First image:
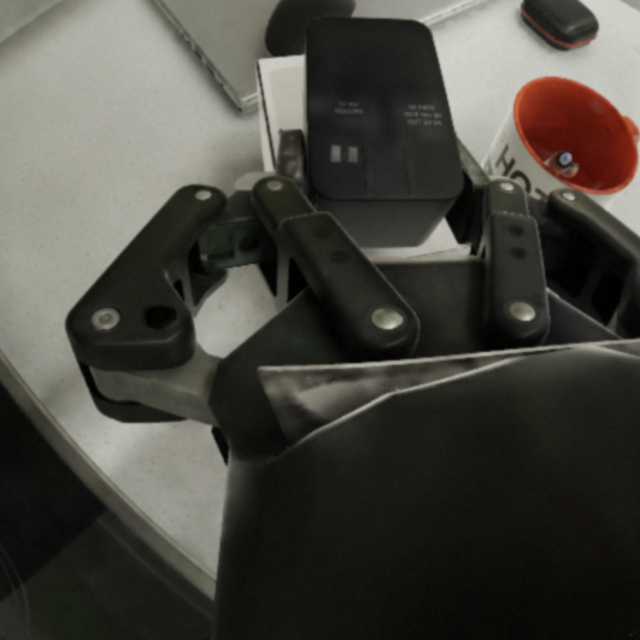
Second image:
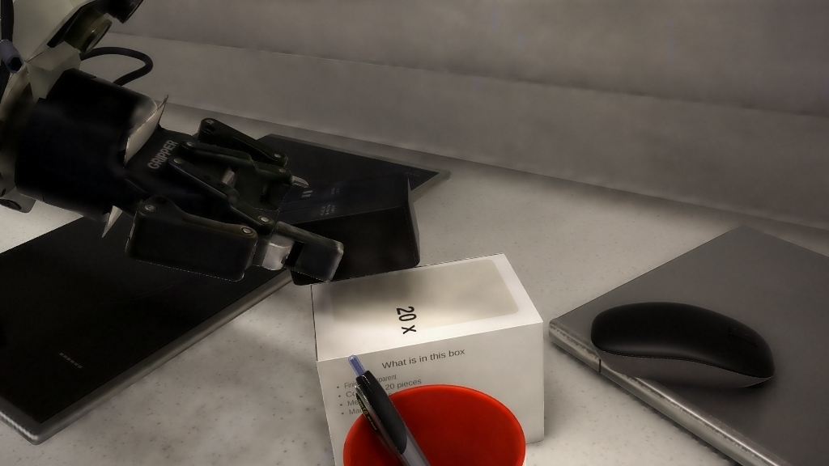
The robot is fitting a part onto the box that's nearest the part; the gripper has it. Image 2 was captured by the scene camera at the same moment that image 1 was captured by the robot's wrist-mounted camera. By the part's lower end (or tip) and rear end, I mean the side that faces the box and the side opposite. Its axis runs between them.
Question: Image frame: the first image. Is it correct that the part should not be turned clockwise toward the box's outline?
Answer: Yes

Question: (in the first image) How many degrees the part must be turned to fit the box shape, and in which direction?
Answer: 9.7° counterclockwise

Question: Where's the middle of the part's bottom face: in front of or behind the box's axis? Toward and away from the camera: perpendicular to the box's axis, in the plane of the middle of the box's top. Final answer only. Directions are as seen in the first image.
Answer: In front

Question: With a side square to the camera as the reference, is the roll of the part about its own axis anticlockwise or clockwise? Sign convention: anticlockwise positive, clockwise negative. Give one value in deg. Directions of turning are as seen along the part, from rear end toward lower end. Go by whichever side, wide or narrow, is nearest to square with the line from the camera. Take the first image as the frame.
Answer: 17.0

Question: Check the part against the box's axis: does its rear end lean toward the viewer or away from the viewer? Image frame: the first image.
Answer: Toward

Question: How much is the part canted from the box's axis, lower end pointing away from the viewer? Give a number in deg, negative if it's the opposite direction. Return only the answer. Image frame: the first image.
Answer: 5.1
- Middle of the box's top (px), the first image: (355, 140)
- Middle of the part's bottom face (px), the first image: (363, 158)
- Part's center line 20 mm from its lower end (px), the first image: (370, 129)
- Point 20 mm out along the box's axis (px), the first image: (360, 113)
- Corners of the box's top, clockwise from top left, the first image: (254, 59), (397, 46), (479, 245), (289, 278)
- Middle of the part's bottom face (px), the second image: (357, 257)
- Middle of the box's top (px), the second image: (419, 301)
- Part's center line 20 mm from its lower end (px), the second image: (350, 228)
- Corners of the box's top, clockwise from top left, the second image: (308, 283), (503, 251), (545, 321), (315, 361)
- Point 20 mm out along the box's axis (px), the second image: (416, 273)
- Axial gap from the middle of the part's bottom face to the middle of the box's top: 32.0 mm
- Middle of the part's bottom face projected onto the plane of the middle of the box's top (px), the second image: (364, 302)
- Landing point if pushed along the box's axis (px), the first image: (353, 200)
